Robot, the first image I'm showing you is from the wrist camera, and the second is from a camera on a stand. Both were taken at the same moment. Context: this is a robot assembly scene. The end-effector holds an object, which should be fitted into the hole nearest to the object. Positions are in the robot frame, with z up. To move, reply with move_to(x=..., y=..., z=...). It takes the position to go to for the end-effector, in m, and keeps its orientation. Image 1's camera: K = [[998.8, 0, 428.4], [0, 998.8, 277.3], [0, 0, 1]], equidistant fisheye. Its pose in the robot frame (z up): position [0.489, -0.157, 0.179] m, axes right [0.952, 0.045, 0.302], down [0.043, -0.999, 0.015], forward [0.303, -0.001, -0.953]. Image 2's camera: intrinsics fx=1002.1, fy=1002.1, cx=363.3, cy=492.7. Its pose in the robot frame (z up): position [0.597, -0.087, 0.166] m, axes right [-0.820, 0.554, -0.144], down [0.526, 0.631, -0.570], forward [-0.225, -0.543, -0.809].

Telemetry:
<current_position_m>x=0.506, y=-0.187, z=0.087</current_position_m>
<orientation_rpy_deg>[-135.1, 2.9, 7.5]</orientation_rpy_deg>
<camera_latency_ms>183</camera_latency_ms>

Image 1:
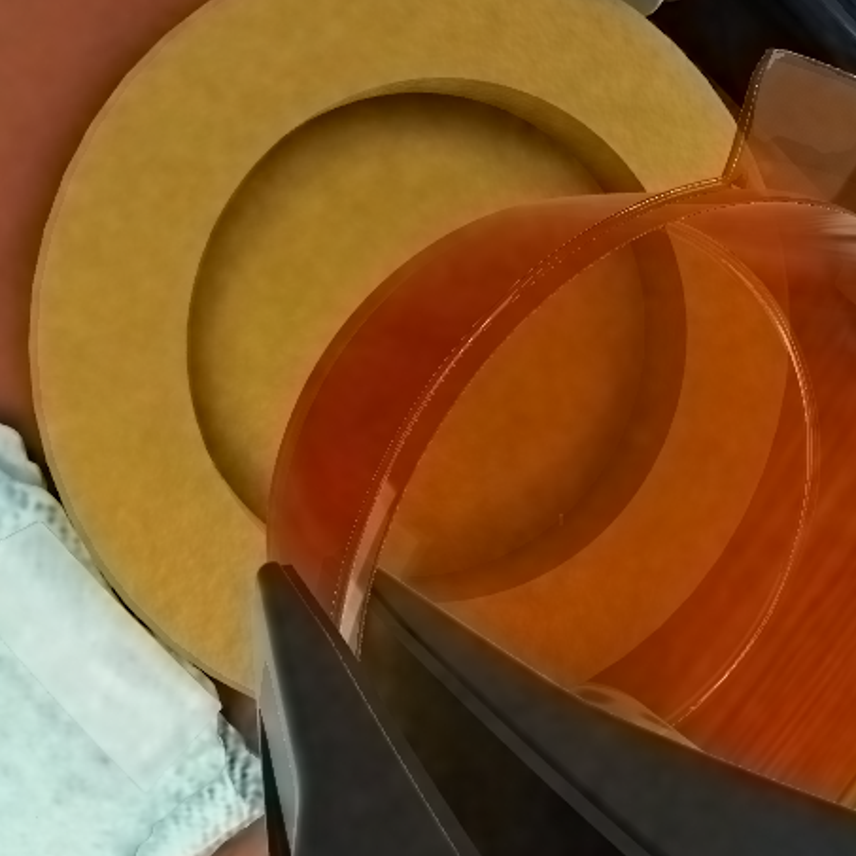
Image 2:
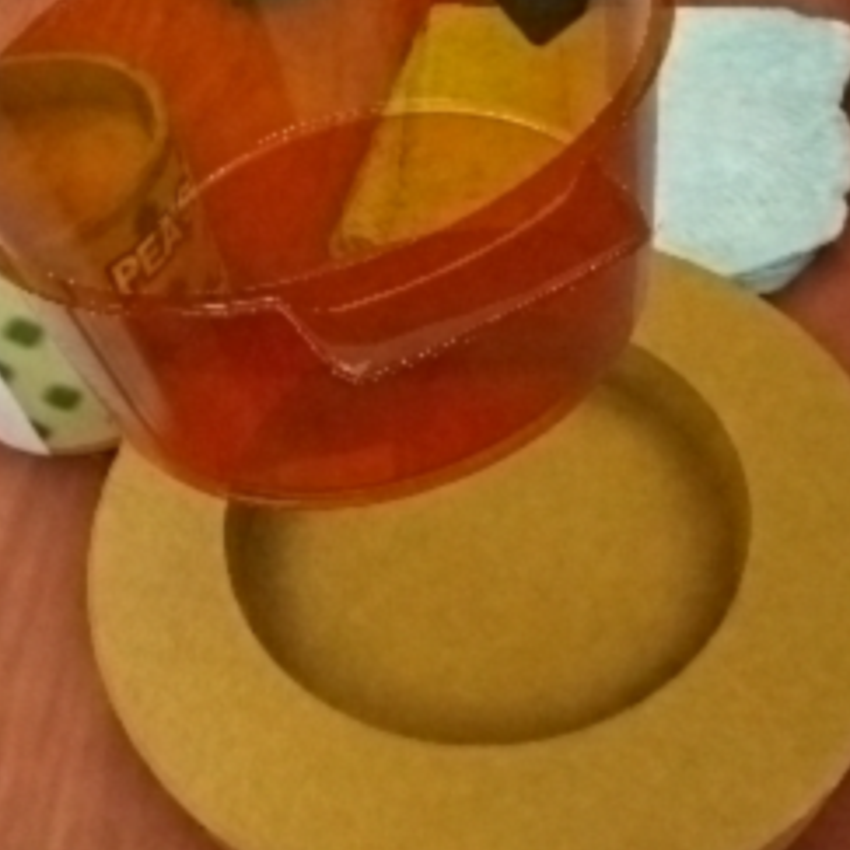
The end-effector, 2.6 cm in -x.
move_to(x=0.480, y=-0.187, z=0.087)

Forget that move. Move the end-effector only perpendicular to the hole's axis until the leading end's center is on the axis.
move_to(x=0.502, y=-0.168, z=0.087)
